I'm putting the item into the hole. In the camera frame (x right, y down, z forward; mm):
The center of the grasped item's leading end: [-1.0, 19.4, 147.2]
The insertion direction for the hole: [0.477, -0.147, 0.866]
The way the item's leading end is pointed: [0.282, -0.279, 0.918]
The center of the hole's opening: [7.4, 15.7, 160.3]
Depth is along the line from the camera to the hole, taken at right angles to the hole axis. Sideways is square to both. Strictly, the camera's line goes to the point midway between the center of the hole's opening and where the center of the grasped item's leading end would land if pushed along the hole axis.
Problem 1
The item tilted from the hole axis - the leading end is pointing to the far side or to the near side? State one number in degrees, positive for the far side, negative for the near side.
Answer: 6.5
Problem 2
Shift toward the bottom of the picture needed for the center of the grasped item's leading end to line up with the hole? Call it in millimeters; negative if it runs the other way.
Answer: -0.7
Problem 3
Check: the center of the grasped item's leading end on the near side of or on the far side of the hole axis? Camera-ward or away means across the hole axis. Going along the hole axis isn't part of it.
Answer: far side
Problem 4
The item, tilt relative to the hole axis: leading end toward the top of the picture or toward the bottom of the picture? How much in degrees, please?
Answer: 12.3° up
